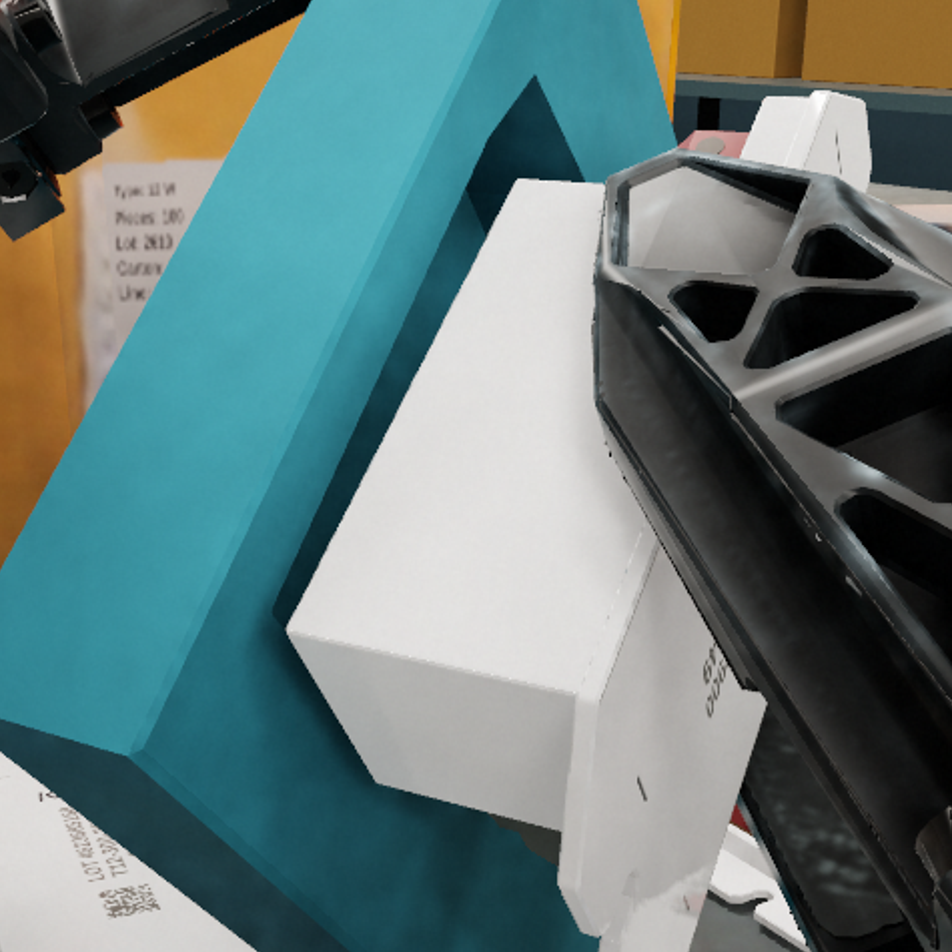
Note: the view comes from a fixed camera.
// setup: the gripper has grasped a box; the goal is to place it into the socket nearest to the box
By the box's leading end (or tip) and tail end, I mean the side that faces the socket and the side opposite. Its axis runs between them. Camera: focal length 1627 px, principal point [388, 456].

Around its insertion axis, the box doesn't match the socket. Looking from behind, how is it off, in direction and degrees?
Clockwise by 6°

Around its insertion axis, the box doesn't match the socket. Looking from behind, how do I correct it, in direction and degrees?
Counter-clockwise by 6°

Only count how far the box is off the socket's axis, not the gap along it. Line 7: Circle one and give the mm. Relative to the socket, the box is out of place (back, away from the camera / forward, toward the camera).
Forward, toward the camera, 4 mm

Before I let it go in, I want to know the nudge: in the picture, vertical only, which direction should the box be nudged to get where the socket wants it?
Up

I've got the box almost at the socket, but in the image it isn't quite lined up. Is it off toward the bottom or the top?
bottom
